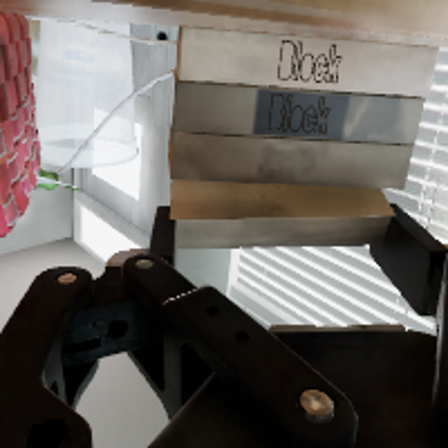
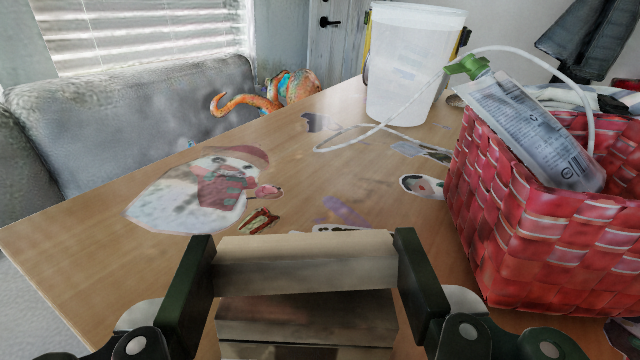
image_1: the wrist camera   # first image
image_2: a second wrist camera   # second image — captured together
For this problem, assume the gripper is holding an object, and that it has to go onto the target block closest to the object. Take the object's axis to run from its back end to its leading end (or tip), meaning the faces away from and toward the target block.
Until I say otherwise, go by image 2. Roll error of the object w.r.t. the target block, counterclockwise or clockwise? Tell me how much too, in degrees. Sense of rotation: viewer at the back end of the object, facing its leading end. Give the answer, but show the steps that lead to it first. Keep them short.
Across its leading end, its midline runs from (219, 280) to (393, 271)
Matched to the target block, that would run from (220, 277) to (394, 273)
So it's rolled about 3° counterclockwise
Answer: 3° counterclockwise
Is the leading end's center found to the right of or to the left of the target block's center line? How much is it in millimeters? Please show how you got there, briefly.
Leading end at (307, 275), target block at (308, 297)
Gap along the axis ≈ 8.8 mm
Pushed straight on, it lands at (306, 288)
Its miss has a component of 3.3 px left
Scale that way ≈ 2.28 px/mm
Offset = 3.3 / 2.28 = 1.4 mm
Answer: 1.4 mm left
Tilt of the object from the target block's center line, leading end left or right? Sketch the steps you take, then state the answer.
Leading end at (307, 275)
10 mm back along its center line: (306, 254)
If it were straight, that would be at (308, 260)
The difference has a component of 2.6 px left
At about 2.41 px/mm, that's 2.6 / 2.41 = 1.1 mm
Its back end leans asin(1.1 / 10) = 6° that way, so its leading end points right
Answer: right
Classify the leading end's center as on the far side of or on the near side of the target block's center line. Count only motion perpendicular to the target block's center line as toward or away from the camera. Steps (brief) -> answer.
Image 2: leading end at (307, 275), target block at (308, 297)
Image 1: leading end at (277, 193), target block at (280, 172)
Let g be the gap along the axis, d the offset away from image 2's camera, and s the offset to the right in image 2
s ≈ -1.4 mm
In image 2 it looks 8.5 mm out along the axis: 0.56 g + 0.83 d + 0.01 s = 8.5
In image 1 it looks 7.1 mm out along the axis: 0.96 g - 0.27 d + 0.09 s = 7.1
Solving: g = 8.8 mm, d = 4.4 mm
Answer: far side
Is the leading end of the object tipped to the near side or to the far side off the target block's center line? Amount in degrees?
20° to the near side
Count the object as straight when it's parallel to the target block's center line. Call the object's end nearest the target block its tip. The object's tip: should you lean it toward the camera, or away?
away
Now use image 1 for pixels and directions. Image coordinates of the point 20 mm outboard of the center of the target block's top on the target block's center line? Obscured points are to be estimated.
(273, 227)
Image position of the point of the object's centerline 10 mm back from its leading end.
(274, 214)
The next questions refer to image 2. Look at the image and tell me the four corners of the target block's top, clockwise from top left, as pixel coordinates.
(229, 269), (389, 278), (400, 329), (212, 320)
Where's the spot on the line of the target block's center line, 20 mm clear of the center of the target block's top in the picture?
(311, 266)
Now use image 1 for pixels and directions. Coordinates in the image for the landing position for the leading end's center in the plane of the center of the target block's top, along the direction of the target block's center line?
(281, 169)
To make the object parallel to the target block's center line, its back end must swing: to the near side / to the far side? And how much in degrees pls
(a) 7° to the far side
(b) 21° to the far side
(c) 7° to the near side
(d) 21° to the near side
d
